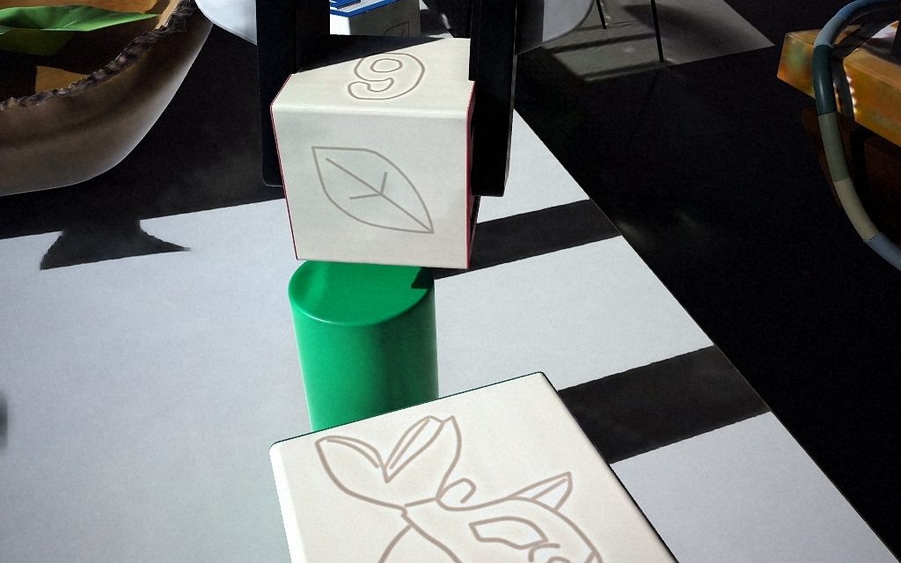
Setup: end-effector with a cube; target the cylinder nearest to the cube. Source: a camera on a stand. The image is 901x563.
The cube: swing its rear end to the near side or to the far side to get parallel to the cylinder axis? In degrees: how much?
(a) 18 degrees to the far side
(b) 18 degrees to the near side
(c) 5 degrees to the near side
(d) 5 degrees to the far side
d
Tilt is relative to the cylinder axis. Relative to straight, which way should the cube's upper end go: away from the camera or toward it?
Its upper end should go away from the camera.
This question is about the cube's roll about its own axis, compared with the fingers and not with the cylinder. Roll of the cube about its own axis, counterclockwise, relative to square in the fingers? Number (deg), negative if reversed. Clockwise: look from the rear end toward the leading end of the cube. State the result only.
0
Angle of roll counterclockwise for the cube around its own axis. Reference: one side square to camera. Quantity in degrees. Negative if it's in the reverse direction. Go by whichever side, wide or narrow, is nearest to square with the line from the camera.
-12
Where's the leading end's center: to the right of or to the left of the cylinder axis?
right
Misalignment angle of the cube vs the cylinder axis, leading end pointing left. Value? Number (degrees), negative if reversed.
0
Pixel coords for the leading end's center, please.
(396, 219)
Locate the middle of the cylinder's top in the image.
(361, 278)
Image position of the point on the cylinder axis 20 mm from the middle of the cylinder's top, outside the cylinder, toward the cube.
(352, 187)
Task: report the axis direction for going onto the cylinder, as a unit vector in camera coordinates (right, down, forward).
[0.02, 0.83, 0.55]
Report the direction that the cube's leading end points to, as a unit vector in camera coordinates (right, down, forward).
[0.01, 0.78, 0.63]
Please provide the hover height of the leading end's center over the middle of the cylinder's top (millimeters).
12.4
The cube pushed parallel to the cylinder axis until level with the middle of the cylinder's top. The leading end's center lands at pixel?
(400, 274)
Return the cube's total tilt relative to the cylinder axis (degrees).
5
